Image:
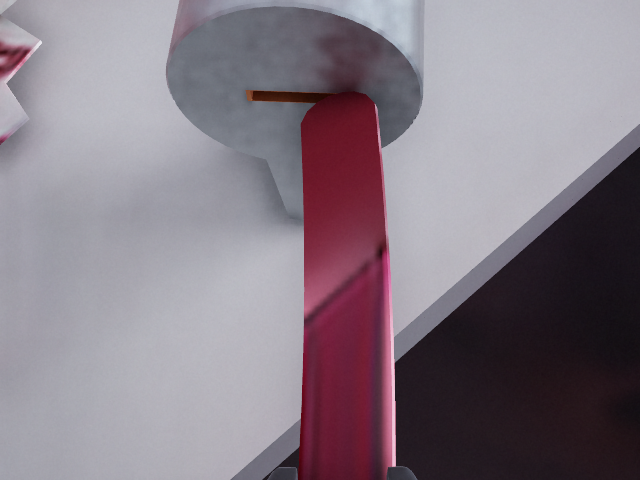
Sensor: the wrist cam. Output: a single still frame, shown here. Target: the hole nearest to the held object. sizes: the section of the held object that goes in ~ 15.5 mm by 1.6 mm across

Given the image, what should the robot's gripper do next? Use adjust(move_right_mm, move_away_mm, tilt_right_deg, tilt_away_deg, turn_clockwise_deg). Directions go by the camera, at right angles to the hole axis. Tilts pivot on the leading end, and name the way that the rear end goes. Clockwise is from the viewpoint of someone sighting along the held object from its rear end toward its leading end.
adjust(-8.9, 2.4, -3, 1, 19)
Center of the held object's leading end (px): [340, 95]
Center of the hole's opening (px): [294, 97]
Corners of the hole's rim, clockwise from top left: [250, 90], [337, 93], [337, 103], [252, 100]
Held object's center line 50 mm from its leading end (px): [340, 342]
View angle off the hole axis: 53°
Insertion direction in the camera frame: [0.07, -0.90, 0.44]
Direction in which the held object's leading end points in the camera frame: [0.01, -0.90, 0.44]
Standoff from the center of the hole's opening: 0.000 m
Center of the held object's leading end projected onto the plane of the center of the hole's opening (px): [340, 94]
